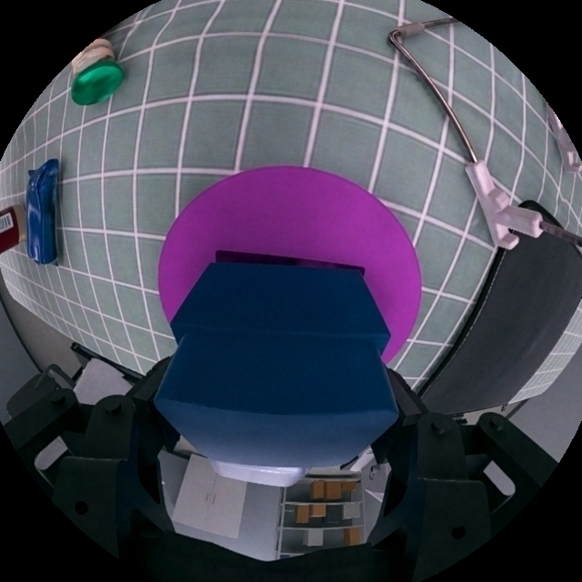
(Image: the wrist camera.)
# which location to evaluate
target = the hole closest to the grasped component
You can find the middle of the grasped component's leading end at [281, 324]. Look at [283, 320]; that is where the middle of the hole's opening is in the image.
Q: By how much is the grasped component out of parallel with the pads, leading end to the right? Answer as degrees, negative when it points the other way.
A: 0
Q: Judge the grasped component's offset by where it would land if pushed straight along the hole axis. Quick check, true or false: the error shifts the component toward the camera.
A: True
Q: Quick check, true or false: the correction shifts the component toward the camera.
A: False
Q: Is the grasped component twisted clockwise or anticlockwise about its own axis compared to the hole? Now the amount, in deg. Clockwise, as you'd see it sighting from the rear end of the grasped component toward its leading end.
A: 2 degrees anticlockwise
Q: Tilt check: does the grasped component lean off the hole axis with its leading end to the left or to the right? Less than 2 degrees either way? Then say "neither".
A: Left
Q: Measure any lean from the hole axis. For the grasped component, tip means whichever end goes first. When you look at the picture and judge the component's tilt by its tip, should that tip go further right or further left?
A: The tip should go further right.
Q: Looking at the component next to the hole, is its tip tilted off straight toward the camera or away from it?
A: Its tip is tilted off toward the camera.
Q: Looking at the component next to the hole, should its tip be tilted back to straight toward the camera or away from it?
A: Its tip should be tilted back away from the camera.
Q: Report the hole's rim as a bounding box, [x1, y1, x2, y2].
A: [215, 249, 366, 369]
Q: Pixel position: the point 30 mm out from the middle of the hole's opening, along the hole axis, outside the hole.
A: [276, 365]
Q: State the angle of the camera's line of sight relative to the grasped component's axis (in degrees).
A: 42
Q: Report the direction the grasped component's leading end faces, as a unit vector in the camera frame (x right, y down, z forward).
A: [0.01, -0.55, 0.84]
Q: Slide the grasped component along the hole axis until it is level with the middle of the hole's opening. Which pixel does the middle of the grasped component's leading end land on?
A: [282, 318]
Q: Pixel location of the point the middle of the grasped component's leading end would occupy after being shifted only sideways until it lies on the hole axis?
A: [282, 326]
